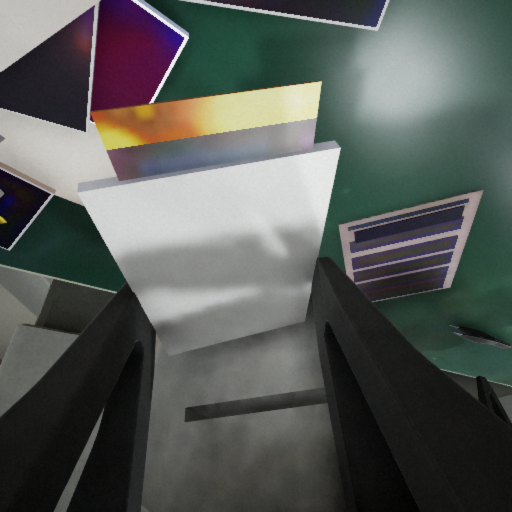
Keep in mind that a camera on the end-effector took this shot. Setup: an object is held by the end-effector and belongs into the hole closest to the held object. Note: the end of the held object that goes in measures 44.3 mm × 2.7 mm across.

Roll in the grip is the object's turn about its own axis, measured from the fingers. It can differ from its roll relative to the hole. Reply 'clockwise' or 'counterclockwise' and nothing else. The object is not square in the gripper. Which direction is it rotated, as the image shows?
counterclockwise
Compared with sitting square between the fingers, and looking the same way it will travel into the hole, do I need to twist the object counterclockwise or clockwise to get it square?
clockwise
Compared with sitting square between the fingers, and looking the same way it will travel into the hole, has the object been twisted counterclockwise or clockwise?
counterclockwise
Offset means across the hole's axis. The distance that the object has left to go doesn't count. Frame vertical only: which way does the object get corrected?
Toward the bottom
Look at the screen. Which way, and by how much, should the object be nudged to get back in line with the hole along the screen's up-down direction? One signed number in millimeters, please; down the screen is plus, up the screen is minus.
+20 mm
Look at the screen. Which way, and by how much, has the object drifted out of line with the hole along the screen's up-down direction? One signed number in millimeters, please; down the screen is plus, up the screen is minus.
-20 mm
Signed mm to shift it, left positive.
-3 mm
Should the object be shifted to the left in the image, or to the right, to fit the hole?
It should be shifted to the right.
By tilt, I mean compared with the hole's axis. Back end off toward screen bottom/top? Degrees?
Toward screen top, 4°
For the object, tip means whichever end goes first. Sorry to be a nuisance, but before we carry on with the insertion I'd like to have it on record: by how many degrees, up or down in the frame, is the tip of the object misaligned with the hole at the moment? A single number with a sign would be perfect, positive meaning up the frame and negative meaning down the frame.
-4°
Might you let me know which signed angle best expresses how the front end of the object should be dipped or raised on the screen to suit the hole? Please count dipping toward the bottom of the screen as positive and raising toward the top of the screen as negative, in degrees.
-4°
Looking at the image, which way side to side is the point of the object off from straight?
Left
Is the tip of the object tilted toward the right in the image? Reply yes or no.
no
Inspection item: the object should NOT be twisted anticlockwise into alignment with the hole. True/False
True
